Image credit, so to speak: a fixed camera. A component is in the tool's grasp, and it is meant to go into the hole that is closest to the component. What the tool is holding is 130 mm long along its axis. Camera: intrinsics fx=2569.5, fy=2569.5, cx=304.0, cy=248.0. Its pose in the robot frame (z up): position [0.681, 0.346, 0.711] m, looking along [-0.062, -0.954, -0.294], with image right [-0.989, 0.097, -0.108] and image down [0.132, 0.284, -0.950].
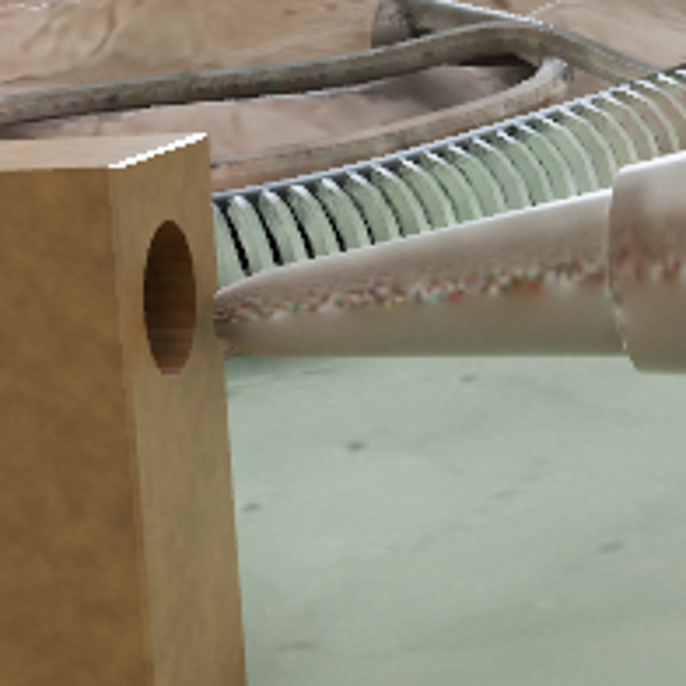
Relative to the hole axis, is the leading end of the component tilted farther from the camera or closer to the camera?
farther
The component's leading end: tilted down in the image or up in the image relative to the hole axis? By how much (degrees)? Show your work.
Leading end at (223, 318)
30 mm back along its center line: (569, 277)
If it were straight, that would be at (576, 311)
The difference has a component of 34.5 px up in the image
At about 12.4 px/mm, that's 34.5 / 12.4 = 2.8 mm
Its tail end leans asin(2.8 / 30) = 5° that way, so its leading end points down in the image
Answer: down, 5 degrees
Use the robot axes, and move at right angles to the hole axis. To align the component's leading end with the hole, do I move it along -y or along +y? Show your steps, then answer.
Move down in the image ≈ -1.7 mm, along [0.11, 0.31, -0.94]
Move farther from the camera ≈ -9.2 mm, along [-0.32, -0.89, -0.33]
y: -1.7 × 0.31 + -9.2 × -0.89 = 7.7 mm
Answer: +y
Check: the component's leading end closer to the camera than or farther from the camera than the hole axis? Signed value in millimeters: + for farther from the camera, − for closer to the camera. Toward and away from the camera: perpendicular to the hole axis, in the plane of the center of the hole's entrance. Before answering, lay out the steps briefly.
Leading end at (223, 318), hole at (170, 299)
Gap along the axis ≈ 1.5 mm
Pushed straight in, it lands at (206, 319)
Its miss has a component of 35.0 px farther from the camera
Scale that way ≈ 3.79 px/mm
Offset = 35.0 / 3.79 = 9.2 mm
Answer: 9.2
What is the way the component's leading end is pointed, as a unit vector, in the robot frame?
[0.92, -0.37, -0.11]
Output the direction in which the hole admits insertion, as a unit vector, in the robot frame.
[0.94, -0.34, 0.00]
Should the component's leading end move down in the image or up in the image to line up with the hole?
up
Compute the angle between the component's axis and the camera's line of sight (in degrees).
69 degrees
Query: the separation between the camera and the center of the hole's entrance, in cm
20.8 cm
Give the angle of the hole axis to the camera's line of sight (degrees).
71 degrees
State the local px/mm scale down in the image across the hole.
12.4
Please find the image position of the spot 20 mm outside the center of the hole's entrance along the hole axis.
(411, 293)
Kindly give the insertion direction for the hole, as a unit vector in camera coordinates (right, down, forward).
[-0.96, 0.03, 0.27]
